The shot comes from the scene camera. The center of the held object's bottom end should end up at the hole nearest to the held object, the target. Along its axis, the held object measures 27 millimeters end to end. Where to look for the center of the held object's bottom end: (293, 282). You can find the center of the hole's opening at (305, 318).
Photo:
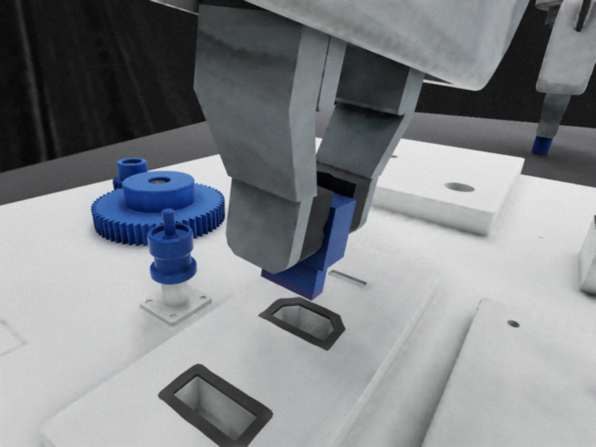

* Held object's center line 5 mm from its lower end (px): (295, 267)
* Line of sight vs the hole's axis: 51°
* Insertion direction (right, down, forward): [-0.05, 0.91, 0.41]
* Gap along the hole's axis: 13 mm
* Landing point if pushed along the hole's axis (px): (291, 320)
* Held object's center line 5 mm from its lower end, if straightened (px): (293, 267)
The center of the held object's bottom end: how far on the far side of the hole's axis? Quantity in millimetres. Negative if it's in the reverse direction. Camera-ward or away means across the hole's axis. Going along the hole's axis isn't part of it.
-1
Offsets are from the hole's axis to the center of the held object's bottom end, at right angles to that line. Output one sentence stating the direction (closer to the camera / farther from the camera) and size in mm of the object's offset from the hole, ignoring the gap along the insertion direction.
The object is 1 mm closer to the camera.
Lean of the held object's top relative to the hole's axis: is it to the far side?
Yes
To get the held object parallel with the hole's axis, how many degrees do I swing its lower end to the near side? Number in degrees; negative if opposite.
-4
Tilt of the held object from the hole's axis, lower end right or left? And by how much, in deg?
Left, 6°
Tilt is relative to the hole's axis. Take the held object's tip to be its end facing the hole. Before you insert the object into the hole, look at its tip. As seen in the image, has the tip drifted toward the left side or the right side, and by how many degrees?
The left side, 6 degrees
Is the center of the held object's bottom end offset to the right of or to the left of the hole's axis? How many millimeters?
Left, 4 mm
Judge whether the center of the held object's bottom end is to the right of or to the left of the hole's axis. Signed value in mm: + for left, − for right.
+4
